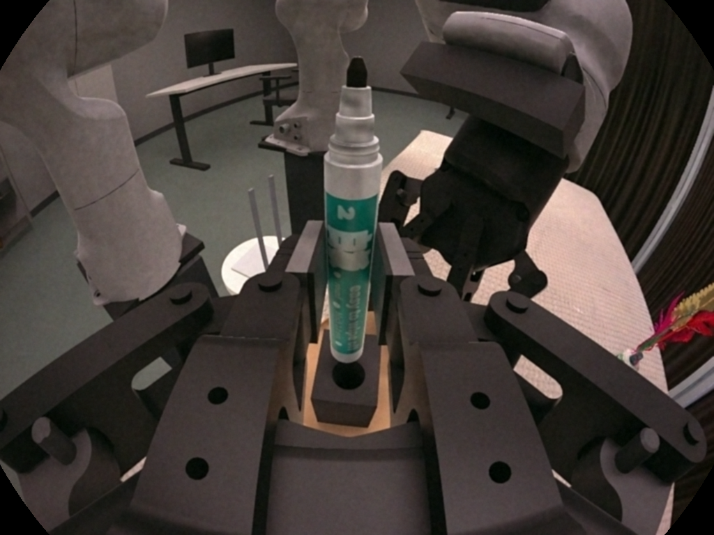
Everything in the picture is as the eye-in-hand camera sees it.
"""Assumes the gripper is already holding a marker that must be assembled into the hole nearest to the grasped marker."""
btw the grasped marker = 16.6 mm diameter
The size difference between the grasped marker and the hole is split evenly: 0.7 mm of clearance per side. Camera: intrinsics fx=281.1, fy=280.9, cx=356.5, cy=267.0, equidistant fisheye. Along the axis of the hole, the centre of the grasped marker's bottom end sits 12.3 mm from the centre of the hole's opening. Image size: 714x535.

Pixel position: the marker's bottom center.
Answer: [346, 349]
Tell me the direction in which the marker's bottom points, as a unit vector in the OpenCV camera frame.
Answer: [-0.04, 0.71, 0.70]
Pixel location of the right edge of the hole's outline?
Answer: [365, 375]
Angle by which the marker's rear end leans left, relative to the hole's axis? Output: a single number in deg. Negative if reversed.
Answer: 1
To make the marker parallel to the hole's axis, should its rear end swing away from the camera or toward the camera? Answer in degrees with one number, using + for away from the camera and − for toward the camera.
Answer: -1
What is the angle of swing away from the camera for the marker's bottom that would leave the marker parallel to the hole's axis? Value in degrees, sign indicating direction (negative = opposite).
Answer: 1
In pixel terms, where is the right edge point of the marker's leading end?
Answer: [362, 349]
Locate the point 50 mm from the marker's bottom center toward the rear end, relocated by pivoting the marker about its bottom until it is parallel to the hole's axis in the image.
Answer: [350, 286]
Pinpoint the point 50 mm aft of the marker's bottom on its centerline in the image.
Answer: [348, 285]
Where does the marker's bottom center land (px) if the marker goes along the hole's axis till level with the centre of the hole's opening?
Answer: [346, 359]
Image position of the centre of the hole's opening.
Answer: [348, 374]
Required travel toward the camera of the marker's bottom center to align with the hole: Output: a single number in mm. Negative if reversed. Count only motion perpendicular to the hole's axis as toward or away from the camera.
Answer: 9
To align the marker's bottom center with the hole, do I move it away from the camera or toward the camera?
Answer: toward
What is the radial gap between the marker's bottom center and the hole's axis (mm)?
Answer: 9 mm
